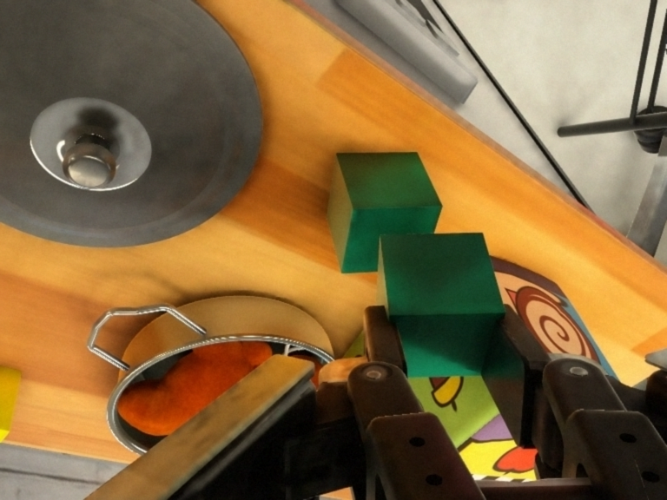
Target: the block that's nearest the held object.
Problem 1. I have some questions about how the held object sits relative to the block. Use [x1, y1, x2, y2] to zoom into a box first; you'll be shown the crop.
[170, 110, 480, 420]
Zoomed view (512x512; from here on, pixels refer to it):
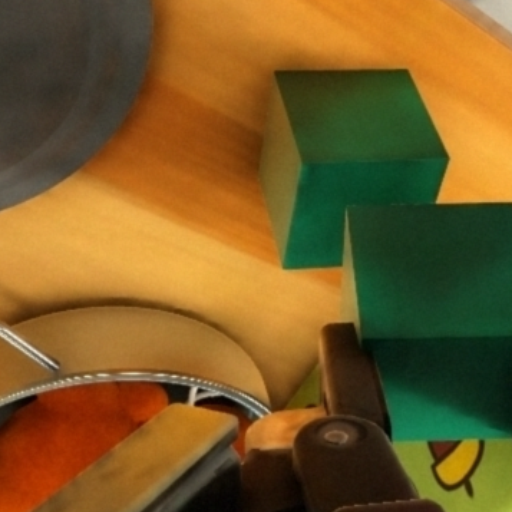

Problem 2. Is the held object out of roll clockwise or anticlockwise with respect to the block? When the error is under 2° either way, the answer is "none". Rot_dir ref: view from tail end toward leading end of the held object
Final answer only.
anticlockwise

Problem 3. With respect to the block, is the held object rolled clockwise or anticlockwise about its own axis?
anticlockwise

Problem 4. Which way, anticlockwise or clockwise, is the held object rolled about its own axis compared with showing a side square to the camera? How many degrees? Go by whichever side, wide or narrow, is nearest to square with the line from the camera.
clockwise, 12.8°
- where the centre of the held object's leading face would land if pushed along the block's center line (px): (396, 191)
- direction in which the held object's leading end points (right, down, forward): [-0.03, -0.72, 0.70]

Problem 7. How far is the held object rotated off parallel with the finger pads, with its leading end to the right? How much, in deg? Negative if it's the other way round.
-0.5
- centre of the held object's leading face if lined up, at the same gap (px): (388, 284)

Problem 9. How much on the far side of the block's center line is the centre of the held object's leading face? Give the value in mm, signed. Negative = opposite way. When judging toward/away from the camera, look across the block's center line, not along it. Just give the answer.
-3.4

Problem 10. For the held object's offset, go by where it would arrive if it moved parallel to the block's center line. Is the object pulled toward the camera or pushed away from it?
pulled
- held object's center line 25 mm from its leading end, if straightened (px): (467, 368)

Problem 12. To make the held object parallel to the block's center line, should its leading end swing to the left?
yes

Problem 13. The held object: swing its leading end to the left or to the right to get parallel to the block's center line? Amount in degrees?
left, 8.6°
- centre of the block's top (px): (363, 216)
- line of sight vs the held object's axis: 48.3°
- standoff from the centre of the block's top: 18.3 mm
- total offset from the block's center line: 8.3 mm
